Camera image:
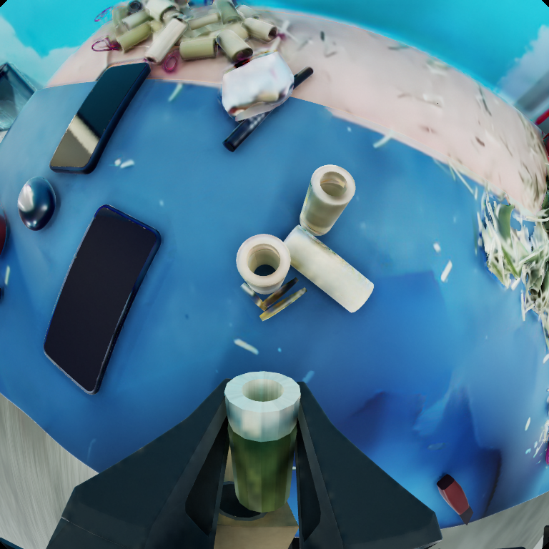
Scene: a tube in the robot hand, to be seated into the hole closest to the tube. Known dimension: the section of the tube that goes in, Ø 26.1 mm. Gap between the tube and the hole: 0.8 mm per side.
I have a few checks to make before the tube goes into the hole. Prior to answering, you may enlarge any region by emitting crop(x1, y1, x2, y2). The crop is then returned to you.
crop(140, 279, 410, 549)
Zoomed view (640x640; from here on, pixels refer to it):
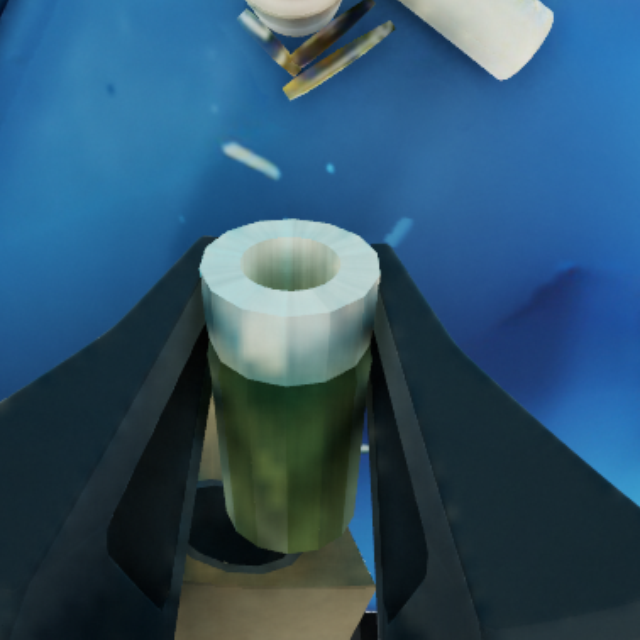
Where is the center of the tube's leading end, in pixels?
[290, 504]
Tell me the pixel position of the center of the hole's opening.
[234, 523]
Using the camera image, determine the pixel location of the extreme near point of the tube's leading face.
[280, 553]
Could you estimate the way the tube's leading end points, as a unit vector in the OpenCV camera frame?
[-0.02, 0.99, 0.15]
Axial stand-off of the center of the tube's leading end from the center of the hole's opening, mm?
12.6 mm
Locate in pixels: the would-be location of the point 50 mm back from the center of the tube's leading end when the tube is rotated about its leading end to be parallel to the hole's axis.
[358, 300]
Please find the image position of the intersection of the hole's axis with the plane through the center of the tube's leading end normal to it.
[246, 484]
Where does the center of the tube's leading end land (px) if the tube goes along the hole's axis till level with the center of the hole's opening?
[276, 543]
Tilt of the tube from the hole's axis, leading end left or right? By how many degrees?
right, 11 degrees
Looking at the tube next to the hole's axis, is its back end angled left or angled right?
left
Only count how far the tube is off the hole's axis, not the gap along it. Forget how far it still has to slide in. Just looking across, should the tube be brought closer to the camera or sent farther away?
farther away
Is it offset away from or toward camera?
Toward
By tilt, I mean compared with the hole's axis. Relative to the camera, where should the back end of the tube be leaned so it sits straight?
Away from the camera
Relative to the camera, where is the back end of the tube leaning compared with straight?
Toward the camera
